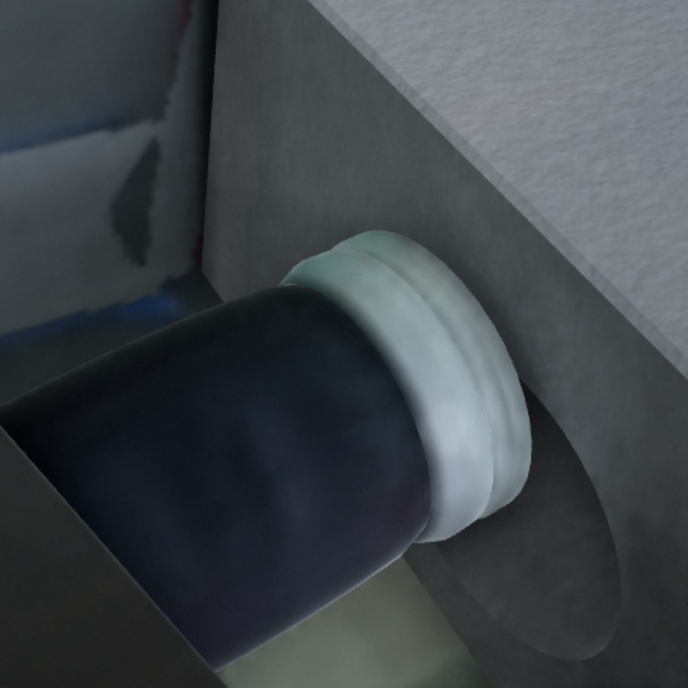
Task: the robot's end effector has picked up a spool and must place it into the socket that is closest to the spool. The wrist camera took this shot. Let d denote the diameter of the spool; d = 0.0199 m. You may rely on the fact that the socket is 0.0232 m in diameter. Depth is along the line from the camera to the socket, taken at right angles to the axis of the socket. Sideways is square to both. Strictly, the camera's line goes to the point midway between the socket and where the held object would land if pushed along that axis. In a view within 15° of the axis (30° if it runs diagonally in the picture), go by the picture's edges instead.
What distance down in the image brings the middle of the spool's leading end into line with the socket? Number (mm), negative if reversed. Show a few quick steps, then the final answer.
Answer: Leading end at x=428, y=366, socket at x=489, y=493
Gap along the axis ≈ 1.4 mm
Pushed straight in, it lands at x=444, y=359
Its miss has a component of 140.1 px up in the image
Scale that way ≈ 15.34 px/mm
Offset = 140.1 / 15.34 = 9.1 mm
Final answer: 9.1

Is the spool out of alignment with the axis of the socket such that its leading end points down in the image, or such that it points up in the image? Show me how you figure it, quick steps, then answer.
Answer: Leading end at x=428, y=366
20 mm back along its center line: x=169, y=502
If it were straight, that would be at x=161, y=489
The difference has a component of 15.1 px down in the image
At about 17.13 px/mm, that's 15.1 / 17.13 = 0.9 mm
Its rear end leans asin(0.9 / 20) = 3° that way, so its leading end points up in the image
Final answer: Up

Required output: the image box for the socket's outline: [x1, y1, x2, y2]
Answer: [387, 331, 620, 660]

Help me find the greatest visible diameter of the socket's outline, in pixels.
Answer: 367

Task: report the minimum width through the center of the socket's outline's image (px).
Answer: 167

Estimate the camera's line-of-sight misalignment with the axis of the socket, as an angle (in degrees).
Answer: 61

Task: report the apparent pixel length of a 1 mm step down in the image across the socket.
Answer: 15.6

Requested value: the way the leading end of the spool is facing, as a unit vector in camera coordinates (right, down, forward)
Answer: [0.84, -0.34, 0.42]

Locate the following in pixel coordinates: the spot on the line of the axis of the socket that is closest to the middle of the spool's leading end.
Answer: x=474, y=501
